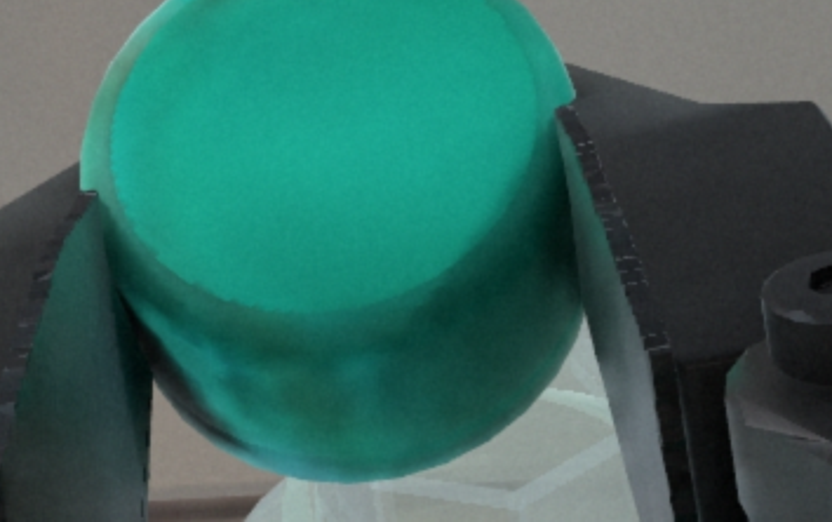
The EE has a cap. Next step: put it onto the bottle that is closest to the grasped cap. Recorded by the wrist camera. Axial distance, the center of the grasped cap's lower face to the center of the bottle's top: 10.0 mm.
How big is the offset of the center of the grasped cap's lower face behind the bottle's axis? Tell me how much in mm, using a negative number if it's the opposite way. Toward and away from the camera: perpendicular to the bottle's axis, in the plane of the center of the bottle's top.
+0.6
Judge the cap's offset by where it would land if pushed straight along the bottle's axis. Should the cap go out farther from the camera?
No
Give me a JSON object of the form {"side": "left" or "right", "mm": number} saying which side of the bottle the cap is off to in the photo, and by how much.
{"side": "left", "mm": 7.4}
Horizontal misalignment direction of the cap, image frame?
left
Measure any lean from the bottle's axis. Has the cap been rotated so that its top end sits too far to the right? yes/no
no
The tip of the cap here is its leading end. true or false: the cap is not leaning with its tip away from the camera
false
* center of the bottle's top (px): x=481, y=357
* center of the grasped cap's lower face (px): x=360, y=266
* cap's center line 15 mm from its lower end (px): x=328, y=144
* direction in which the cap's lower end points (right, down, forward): [0.12, 0.61, 0.78]
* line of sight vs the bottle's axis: 39°
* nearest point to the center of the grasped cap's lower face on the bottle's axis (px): x=472, y=260
